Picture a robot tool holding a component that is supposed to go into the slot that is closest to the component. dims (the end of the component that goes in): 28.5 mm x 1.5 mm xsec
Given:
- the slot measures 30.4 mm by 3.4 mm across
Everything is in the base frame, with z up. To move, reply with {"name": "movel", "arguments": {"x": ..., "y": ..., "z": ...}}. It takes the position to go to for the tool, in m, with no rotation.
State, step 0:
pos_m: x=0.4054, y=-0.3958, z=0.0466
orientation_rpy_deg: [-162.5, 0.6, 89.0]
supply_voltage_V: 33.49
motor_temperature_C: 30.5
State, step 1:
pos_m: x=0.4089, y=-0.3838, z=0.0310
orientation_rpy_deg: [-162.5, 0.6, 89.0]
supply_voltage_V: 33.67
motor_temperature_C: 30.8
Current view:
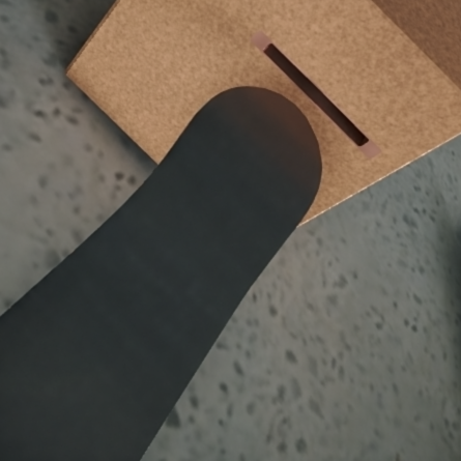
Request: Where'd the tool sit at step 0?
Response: x=0.4054, y=-0.3958, z=0.0466
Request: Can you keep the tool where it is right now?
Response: {"name": "movel", "arguments": {"x": 0.4089, "y": -0.3838, "z": 0.0310}}
